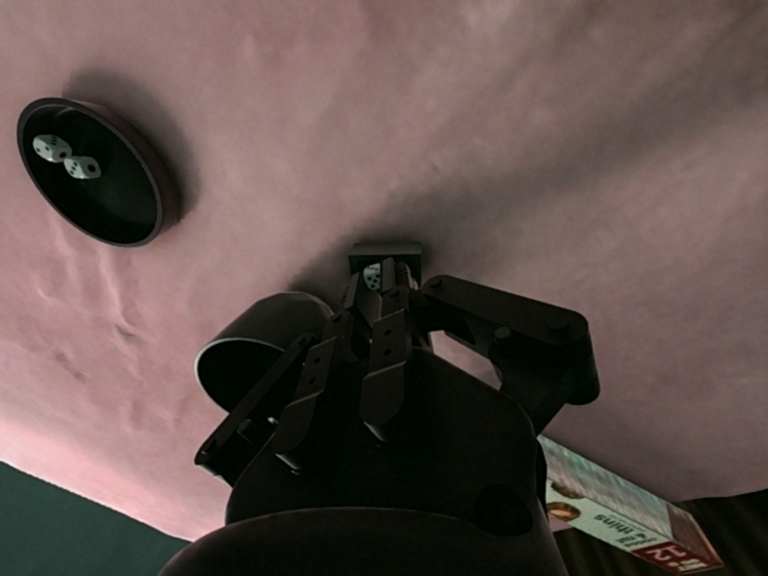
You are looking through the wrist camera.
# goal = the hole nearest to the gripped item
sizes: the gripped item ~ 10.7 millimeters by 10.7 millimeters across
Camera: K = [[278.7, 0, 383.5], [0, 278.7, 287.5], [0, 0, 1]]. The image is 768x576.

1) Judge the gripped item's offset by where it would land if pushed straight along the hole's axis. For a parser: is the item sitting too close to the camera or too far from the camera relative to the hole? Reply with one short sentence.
It is too close to the camera.

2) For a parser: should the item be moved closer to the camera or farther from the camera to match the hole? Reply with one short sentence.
It should be moved farther from the camera.

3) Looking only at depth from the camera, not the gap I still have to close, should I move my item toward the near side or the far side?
Toward the far side.

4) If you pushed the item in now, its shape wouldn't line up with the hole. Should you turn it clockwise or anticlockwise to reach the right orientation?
Turn it clockwise.

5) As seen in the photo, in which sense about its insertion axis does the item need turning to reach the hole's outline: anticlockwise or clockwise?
clockwise

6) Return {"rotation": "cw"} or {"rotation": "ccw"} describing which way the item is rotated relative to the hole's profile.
{"rotation": "ccw"}

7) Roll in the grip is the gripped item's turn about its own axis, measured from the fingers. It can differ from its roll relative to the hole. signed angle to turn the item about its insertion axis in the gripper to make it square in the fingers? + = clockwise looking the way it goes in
-8°

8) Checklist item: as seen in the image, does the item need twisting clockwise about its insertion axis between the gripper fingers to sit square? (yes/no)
No

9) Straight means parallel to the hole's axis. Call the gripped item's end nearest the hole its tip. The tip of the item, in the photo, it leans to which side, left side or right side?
left

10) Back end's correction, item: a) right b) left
b

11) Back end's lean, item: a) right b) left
a

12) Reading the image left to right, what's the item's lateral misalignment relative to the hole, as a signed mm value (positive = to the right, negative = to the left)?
+3.4 mm
